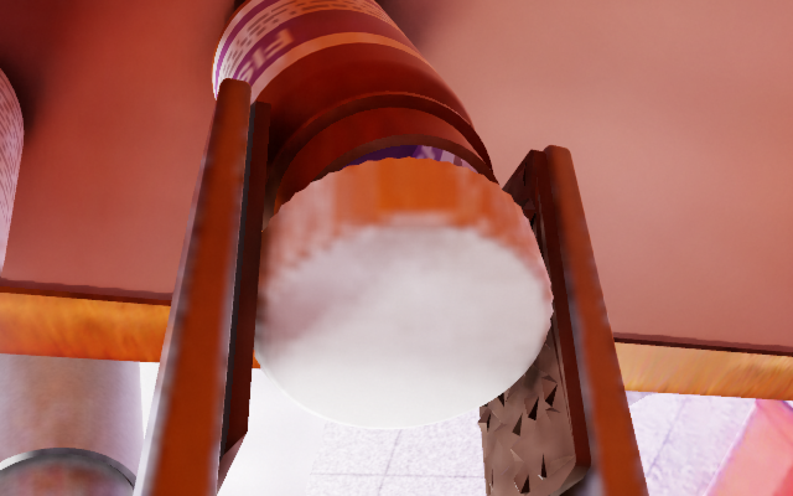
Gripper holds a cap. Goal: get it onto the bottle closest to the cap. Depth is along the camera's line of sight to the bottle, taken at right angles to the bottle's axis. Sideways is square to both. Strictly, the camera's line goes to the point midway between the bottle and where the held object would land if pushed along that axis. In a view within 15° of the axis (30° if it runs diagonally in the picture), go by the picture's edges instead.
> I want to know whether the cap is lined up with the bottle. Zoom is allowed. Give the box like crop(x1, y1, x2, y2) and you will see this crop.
crop(140, 0, 550, 410)
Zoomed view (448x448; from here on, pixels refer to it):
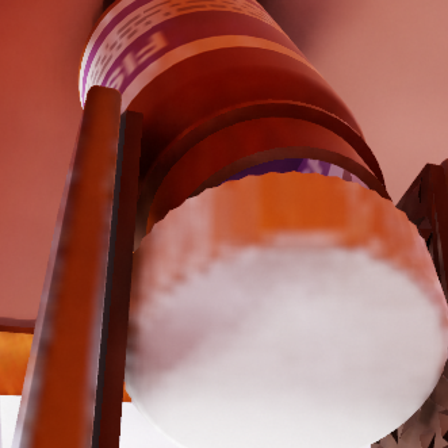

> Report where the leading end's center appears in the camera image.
[278, 300]

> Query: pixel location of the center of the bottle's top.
[282, 262]

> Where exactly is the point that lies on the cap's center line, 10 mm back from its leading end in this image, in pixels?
[288, 361]

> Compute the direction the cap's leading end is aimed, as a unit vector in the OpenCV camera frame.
[-0.11, -0.64, 0.76]

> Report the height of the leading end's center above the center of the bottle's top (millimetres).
7.0 mm

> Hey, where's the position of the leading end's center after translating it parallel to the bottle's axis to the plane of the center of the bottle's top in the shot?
[263, 271]

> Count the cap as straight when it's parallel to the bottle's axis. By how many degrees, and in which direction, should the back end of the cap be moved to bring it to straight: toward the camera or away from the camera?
5°, toward the camera

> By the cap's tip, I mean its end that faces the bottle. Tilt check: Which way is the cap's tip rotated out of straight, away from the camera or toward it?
The tip is rotated 5° toward the camera.

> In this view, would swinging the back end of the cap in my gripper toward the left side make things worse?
Yes

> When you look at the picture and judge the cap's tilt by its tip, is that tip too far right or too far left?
The tip is too far right.

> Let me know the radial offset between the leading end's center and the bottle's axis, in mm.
2.6 mm

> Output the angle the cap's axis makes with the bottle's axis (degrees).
13 degrees
